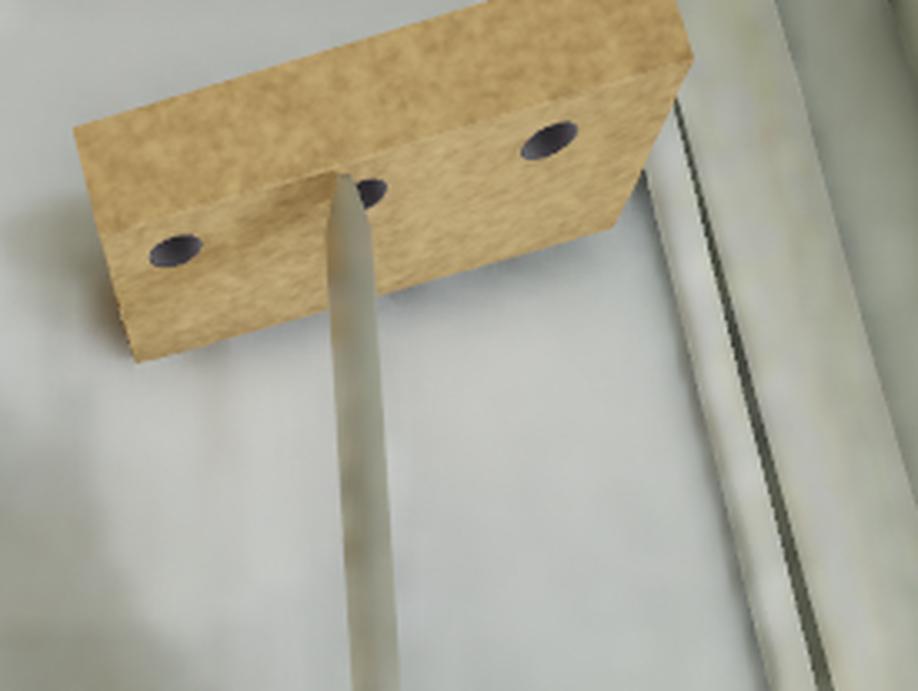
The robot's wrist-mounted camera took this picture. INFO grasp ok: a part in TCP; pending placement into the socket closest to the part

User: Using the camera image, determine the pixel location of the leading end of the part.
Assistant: (344,177)
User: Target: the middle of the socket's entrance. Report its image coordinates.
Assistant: (360,197)
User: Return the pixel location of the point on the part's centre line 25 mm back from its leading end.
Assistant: (356,352)
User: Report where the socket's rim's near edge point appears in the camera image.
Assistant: (356,183)
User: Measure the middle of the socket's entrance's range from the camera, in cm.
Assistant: 19.8 cm
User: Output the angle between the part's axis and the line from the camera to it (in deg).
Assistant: 58
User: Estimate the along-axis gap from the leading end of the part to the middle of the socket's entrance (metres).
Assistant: 0.0016
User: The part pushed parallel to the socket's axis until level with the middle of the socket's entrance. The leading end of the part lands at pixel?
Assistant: (341,167)
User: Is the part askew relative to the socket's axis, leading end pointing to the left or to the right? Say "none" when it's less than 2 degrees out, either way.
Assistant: right
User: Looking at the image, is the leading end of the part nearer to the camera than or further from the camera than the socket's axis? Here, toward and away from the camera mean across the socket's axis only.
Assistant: nearer
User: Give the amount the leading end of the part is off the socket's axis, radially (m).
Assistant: 0.0091
